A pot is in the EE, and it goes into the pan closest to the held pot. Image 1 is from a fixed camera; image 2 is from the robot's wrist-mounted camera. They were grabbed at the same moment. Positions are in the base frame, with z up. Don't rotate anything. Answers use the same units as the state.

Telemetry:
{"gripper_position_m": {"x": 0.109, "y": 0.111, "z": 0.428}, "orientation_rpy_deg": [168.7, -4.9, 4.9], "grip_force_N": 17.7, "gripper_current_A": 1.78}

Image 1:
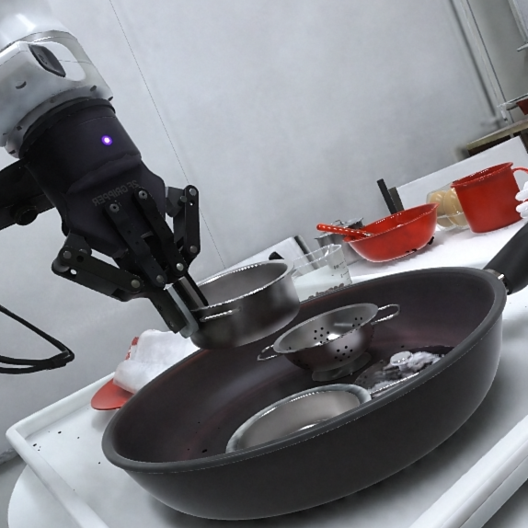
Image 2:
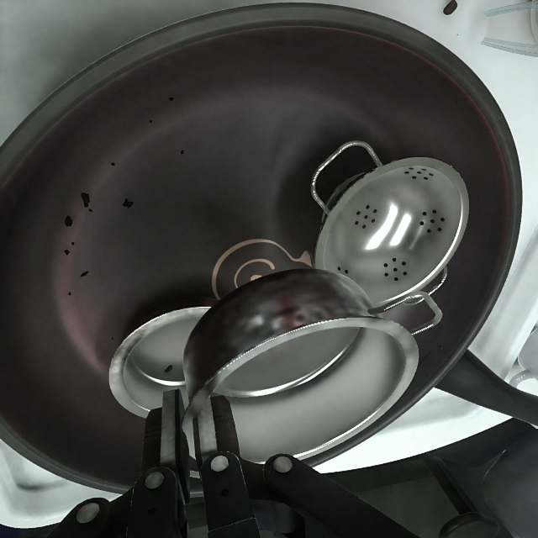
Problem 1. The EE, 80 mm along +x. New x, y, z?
{"x": 0.189, "y": 0.111, "z": 0.428}

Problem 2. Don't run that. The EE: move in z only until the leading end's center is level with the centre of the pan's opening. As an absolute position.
{"x": 0.109, "y": 0.111, "z": 0.402}
